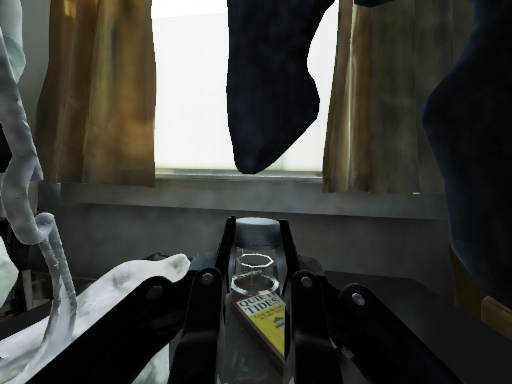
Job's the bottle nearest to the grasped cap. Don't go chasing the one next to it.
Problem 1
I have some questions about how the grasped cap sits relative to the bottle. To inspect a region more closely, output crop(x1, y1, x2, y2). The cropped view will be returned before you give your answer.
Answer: crop(200, 190, 300, 290)
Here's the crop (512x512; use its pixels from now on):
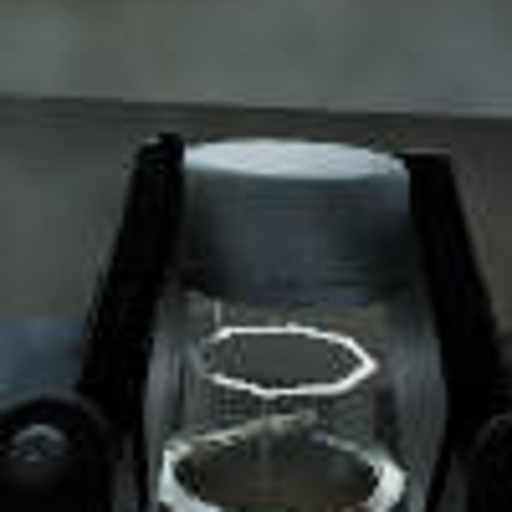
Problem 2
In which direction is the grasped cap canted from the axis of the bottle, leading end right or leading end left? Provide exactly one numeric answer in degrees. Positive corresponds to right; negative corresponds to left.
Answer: 0
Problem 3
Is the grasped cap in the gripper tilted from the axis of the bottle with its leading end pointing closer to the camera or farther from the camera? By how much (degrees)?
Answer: farther, 1°
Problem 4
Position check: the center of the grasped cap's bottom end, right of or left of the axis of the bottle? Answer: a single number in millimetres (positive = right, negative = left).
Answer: 1
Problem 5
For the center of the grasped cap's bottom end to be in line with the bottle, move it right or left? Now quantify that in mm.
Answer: left, 1 mm
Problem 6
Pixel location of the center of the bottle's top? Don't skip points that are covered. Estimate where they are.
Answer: [281, 356]
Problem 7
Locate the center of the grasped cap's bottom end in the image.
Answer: [289, 273]
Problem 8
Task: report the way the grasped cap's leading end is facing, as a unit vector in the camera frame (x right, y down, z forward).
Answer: [-0.05, 1.00, -0.01]
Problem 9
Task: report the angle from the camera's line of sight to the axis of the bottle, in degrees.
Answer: 70°
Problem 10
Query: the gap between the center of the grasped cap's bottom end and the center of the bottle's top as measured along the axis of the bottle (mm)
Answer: 10 mm
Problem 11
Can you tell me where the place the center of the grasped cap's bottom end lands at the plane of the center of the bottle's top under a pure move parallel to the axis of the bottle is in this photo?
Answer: [285, 357]
